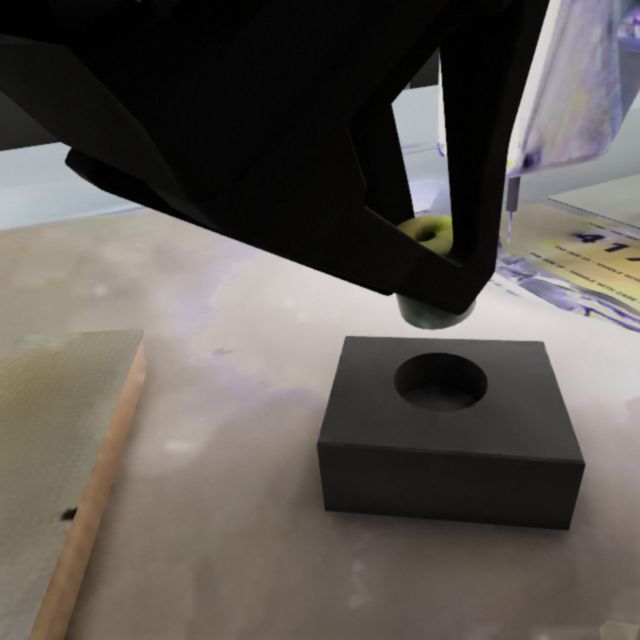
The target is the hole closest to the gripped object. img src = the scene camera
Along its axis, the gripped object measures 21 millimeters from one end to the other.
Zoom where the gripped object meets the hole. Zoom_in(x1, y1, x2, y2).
zoom_in(310, 170, 590, 450)
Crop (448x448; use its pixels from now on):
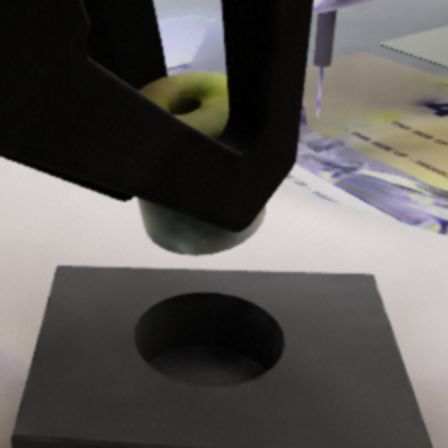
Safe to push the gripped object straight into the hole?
Not yet. Tilt the gripped object's top 9° to the right and 9° further from the camera, pivoting on its lower end. Then slide it straight in.
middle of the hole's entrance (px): x=207, y=335
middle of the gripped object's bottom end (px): x=203, y=214
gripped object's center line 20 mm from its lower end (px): x=185, y=107
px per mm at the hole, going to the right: 5.9
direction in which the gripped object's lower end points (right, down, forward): [0.27, 0.76, 0.59]
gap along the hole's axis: 23 mm
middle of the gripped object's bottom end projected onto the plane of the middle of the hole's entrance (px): x=199, y=328
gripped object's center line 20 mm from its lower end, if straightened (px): x=207, y=96
